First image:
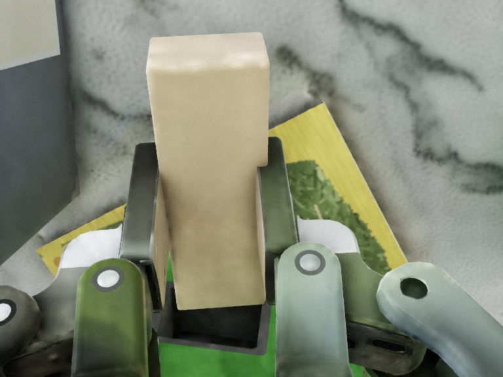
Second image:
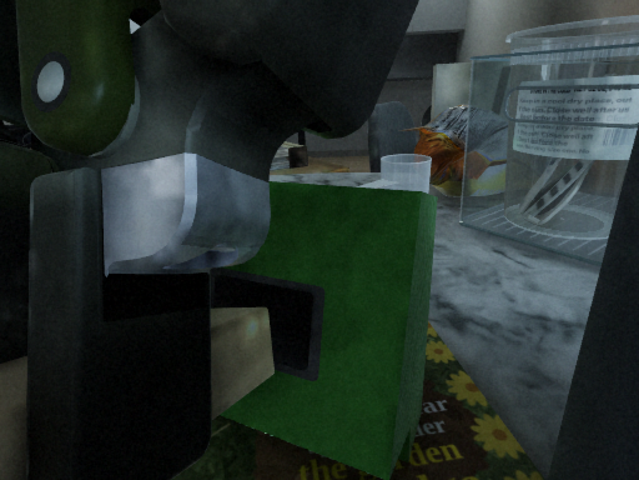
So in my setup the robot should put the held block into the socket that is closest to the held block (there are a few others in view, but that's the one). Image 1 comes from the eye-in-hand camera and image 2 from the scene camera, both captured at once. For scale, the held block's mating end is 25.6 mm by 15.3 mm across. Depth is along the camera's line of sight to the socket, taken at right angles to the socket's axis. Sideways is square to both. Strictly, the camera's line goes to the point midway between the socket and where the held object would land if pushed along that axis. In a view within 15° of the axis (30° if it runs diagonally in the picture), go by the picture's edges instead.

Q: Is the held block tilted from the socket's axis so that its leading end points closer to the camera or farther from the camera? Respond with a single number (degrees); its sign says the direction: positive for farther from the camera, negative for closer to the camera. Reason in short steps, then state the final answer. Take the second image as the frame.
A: Leading end at (225, 339)
30 mm back along its center line: (114, 391)
If it were straight, that would be at (106, 393)
The difference has a component of 7.9 px closer to the camera
At about 4.03 px/mm, that's 7.9 / 4.03 = 2.0 mm
Its back end leans asin(2.0 / 30) = 4° that way, so its leading end points farther from the camera
=> 4
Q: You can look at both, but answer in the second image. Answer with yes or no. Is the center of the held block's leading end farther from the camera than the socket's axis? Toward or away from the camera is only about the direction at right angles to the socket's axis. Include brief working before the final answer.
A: The second image: leading end at (225, 339), socket at (258, 320)
The first image: leading end at (220, 288), socket at (211, 316)
Let g be the gap along the axis, d the offset away from the second image's camera, and s the offset downward in the second image
s ≈ 1.0 mm
In the second image it looks 8.6 mm out along the axis: 0.6 g + 0.8 d - 0.01 s = 8.6
In the first image it looks 2.7 mm across the axis (right is positive): 0.94 d - 0.35 s = 2.7
Solving: g = 10.0 mm, d = 3.2 mm
=> yes
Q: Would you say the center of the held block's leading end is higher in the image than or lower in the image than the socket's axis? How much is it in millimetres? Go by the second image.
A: 1.0 mm lower
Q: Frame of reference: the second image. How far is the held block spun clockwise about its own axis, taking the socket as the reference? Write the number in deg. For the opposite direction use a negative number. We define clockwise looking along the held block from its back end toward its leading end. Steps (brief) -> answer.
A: Across its leading end, its midline runs from (222, 307) to (228, 371)
Matched to the socket, that would run from (228, 307) to (223, 370)
So it's rolled about 12° counterclockwise
=> -12
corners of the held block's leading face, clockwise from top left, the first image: (178, 271), (260, 266), (265, 305), (176, 311)
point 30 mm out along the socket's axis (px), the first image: (210, 243)
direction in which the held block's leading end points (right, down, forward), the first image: [0.03, 0.78, 0.63]
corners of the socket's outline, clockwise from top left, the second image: (215, 273), (314, 293), (307, 372), (211, 343)
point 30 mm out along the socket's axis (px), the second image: (166, 361)
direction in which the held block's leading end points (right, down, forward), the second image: [0.36, -0.03, 0.93]
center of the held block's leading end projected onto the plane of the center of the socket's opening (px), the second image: (250, 328)
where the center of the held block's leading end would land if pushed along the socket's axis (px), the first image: (220, 310)
